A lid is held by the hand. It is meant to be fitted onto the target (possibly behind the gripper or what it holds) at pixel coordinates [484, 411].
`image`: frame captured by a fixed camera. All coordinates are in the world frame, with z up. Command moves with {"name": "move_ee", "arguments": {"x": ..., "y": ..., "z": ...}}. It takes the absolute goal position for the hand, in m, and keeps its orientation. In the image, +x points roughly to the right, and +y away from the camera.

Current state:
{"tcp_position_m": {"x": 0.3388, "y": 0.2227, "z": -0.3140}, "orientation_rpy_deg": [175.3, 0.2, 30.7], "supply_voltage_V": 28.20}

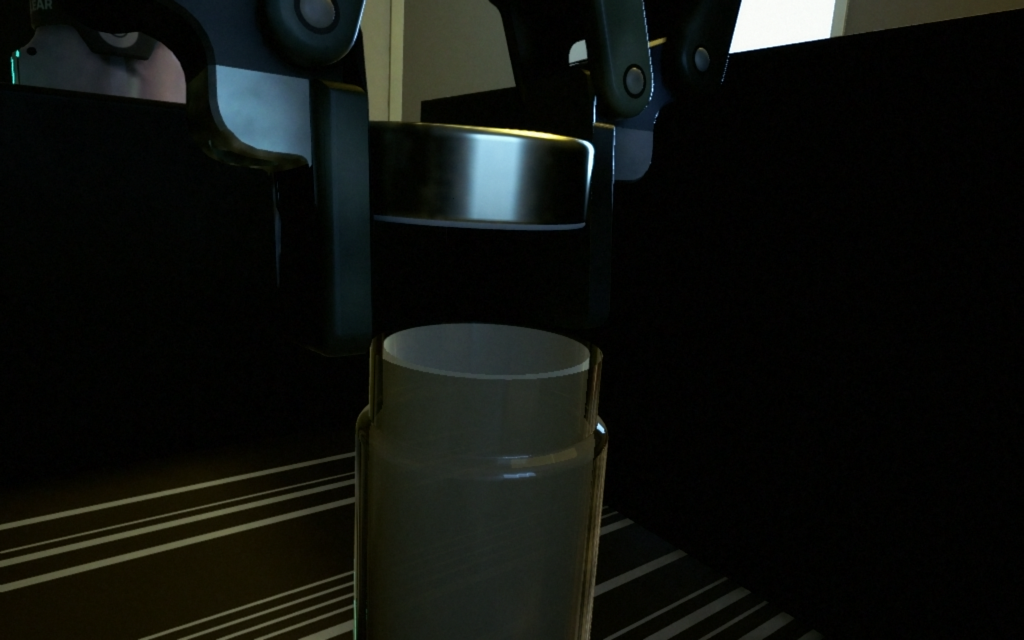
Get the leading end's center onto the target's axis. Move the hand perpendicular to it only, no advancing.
{"name": "move_ee", "arguments": {"x": 0.3448, "y": 0.2177, "z": -0.3140}}
